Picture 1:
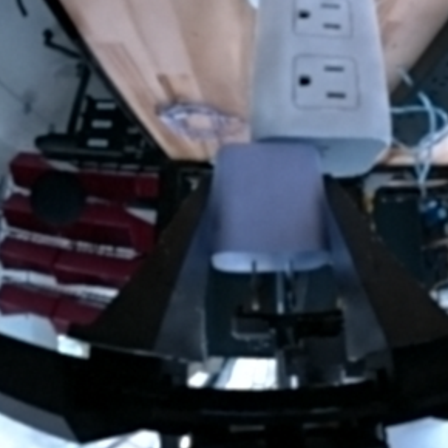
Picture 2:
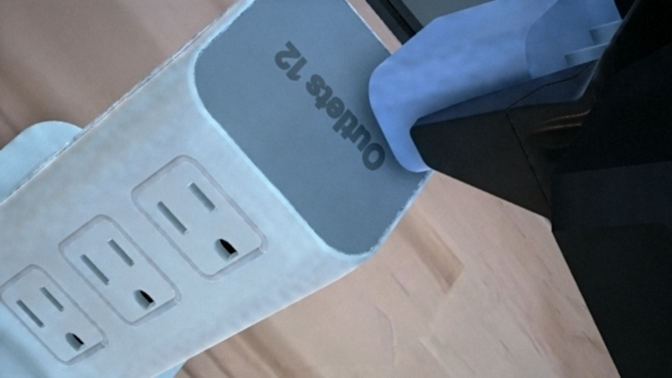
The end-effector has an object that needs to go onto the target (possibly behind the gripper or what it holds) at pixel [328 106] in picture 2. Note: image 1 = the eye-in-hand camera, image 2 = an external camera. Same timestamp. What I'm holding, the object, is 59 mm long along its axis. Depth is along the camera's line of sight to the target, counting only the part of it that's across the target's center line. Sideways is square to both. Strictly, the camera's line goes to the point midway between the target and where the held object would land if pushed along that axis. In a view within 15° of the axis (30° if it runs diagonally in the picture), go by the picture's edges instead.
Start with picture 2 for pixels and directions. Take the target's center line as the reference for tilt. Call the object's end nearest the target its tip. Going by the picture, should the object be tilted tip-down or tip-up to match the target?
tip-down
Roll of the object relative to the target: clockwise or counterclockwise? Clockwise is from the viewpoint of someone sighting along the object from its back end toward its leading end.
Clockwise
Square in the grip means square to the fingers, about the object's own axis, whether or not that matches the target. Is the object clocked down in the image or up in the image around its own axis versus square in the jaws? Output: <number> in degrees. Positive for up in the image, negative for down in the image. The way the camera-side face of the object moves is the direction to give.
7
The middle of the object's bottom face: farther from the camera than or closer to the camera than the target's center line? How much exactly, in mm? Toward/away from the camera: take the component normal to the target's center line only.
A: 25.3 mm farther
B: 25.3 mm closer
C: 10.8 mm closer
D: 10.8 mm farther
A
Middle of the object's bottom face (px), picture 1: [266, 161]
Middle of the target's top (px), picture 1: [316, 159]
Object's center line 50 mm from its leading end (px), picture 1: [272, 281]
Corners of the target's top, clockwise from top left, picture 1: [247, 133], [399, 136], [363, 176], [254, 174]
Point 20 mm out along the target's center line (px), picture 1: [317, 201]
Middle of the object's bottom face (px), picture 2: [428, 92]
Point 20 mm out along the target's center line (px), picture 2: [384, 68]
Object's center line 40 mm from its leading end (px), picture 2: [571, 57]
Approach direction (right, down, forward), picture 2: [-0.61, 0.37, 0.70]
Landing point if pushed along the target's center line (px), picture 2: [412, 103]
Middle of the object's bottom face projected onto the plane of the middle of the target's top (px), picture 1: [266, 147]
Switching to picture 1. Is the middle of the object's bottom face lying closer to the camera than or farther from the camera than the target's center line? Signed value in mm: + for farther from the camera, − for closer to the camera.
-16.1
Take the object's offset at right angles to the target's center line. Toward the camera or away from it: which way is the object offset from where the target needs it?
Toward
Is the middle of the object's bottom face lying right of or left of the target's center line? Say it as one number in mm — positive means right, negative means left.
-21.9
